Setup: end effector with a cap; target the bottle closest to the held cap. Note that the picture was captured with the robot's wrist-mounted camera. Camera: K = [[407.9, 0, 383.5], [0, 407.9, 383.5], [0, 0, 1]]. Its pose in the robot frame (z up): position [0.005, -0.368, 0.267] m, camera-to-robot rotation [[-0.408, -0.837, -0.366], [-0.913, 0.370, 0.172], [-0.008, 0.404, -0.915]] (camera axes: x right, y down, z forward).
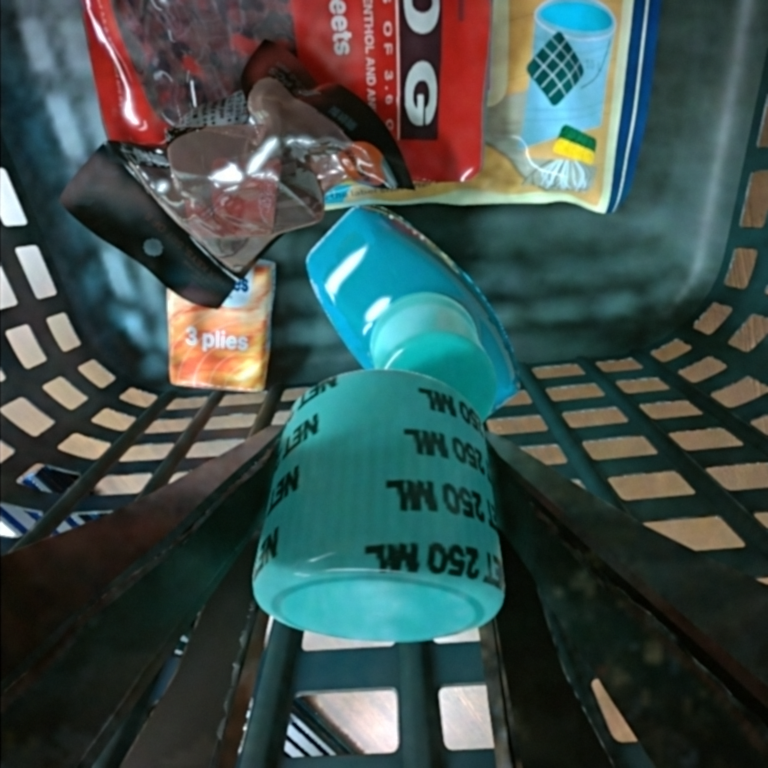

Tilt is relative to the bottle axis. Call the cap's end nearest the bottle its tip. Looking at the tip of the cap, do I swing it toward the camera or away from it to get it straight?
Away

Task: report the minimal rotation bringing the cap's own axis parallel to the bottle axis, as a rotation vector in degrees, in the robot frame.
[10, 19, 0]

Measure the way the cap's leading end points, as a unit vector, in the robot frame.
[0.32, -0.17, -0.93]

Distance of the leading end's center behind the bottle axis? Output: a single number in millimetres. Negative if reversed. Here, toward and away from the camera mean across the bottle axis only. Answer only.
1.3

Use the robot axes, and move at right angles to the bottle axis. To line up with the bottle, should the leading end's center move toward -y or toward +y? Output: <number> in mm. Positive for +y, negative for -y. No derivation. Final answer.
-10.2

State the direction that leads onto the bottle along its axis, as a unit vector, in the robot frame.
[0.00, 0.00, -1.00]

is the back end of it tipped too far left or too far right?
left

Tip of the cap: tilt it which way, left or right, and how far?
4° to the left
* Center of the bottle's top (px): (436, 394)
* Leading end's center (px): (384, 433)
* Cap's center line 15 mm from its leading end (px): (381, 514)
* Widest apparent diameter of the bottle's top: 124 px
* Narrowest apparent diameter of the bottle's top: 109 px
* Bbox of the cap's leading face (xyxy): [287, 363, 481, 484]
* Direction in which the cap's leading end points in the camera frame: [0.03, -0.71, 0.70]
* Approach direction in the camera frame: [0.01, -0.40, 0.91]
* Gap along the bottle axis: 10.8 mm
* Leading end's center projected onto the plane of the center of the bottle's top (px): (384, 405)
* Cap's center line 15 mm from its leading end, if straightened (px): (383, 489)
